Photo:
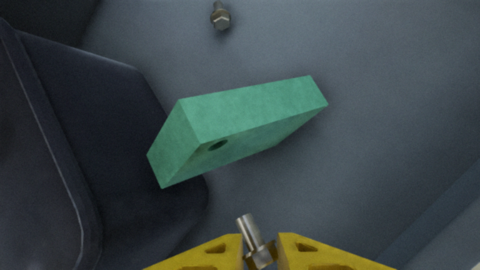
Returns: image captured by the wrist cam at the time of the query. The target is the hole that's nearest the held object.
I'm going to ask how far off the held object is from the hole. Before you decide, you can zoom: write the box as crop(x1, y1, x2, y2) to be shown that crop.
crop(140, 80, 330, 270)
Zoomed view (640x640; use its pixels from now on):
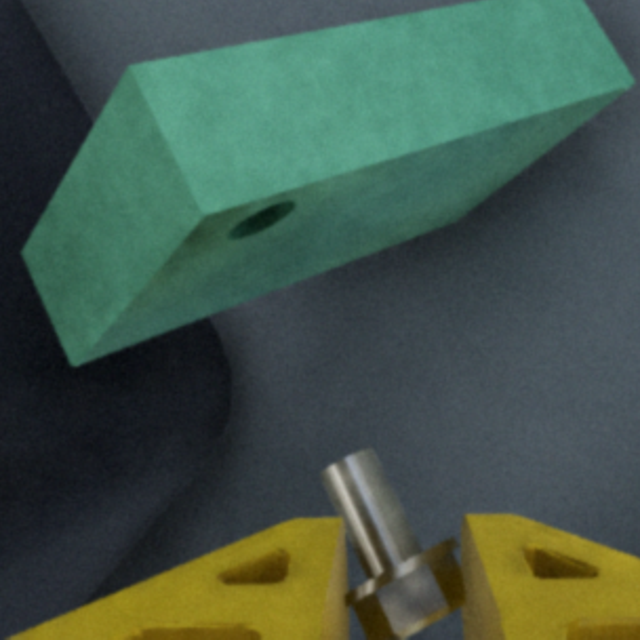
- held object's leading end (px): (346, 461)
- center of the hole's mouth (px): (262, 220)
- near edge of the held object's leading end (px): (343, 458)
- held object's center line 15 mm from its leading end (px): (416, 607)
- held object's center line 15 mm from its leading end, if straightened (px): (418, 604)
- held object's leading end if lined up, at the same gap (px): (377, 445)
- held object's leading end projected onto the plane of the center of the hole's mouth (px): (235, 241)
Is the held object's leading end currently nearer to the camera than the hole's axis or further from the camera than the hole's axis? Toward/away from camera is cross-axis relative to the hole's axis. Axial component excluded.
further
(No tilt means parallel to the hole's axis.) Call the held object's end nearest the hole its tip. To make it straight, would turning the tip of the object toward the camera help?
Yes
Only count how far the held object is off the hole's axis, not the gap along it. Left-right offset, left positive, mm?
3.5 mm
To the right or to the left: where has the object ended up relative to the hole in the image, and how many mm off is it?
To the left, 3.5 mm
